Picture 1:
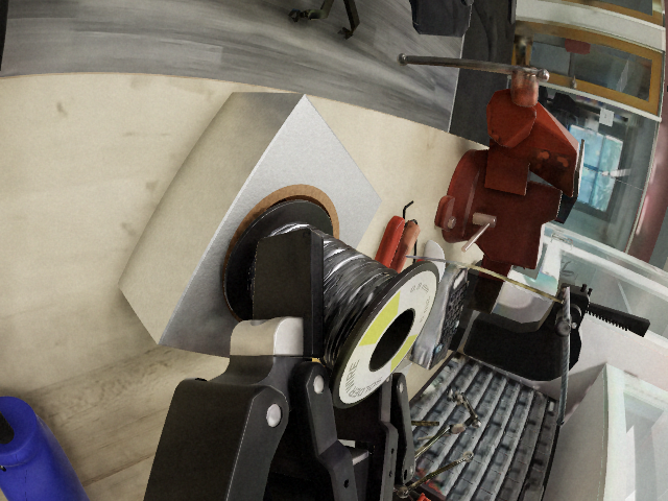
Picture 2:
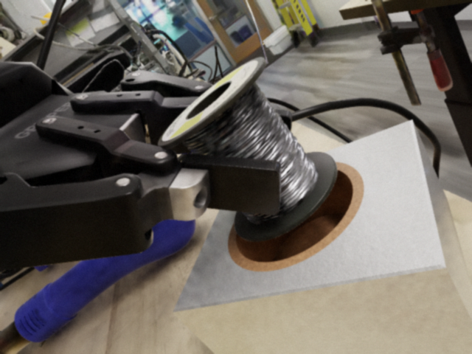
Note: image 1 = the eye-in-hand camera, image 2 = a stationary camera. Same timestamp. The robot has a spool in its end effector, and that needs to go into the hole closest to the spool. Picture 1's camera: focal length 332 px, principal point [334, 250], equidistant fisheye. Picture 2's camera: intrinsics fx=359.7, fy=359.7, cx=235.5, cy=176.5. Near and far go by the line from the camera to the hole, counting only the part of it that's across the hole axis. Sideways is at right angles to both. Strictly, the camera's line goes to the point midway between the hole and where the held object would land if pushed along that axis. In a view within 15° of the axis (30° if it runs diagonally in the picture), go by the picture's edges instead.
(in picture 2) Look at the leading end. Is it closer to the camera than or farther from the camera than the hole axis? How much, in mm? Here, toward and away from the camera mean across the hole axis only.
farther, 7.5 mm

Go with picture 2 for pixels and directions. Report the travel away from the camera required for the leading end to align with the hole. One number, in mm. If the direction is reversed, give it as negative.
-7.5

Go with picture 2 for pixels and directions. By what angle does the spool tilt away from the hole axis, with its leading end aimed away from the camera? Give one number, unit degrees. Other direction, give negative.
-2
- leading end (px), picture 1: [282, 264]
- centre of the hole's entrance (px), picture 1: [288, 261]
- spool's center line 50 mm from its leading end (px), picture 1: [381, 332]
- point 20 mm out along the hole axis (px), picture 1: [323, 280]
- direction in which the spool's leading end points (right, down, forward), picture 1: [-0.72, -0.42, 0.55]
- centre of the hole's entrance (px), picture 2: [290, 210]
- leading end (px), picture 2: [283, 195]
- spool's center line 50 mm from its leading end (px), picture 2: [215, 110]
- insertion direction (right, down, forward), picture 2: [0.54, 0.75, 0.39]
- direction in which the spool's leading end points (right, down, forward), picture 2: [0.61, 0.71, 0.35]
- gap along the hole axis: 4.1 mm
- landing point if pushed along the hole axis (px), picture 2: [288, 201]
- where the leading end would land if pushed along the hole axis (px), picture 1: [276, 260]
